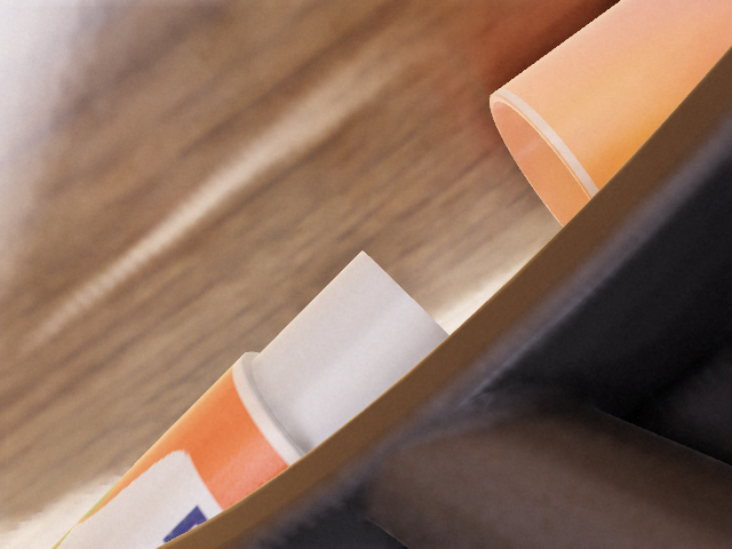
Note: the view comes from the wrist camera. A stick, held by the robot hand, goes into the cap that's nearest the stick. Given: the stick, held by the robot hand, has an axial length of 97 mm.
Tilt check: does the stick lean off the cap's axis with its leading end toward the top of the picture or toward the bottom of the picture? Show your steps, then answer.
Leading end at (436, 323)
20 mm back along its center line: (314, 445)
If it were straight, that would be at (299, 416)
The difference has a component of 30.8 px toward the bottom of the picture
At about 8.54 px/mm, that's 30.8 / 8.54 = 3.6 mm
Its tail end leans asin(3.6 / 20) = 10° that way, so its leading end points toward the top of the picture
=> up
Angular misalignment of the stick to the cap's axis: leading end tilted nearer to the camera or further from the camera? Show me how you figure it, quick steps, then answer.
If it were straight, the stick would be seen about 96° from end-on
It's seen about 90° from end-on
Its tail end leans 96 - 90 = 6° nearer to the camera, so its leading end points further from the camera
=> further
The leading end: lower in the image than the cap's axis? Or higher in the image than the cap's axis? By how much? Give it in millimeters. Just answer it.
5.4 mm lower
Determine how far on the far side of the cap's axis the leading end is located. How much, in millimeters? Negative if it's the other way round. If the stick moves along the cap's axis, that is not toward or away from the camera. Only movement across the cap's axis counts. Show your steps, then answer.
Leading end at (436, 323), cap at (553, 186)
Gap along the axis ≈ 20.9 mm
Pushed straight in, it lands at (591, 217)
Its miss has a component of 12.4 px nearer to the camera
Scale that way ≈ 1.64 px/mm
Offset = 12.4 / 1.64 = 7.6 mm
=> -7.6
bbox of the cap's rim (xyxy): [493, 101, 619, 270]
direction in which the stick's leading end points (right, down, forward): [0.70, -0.71, -0.02]
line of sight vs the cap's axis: 80°
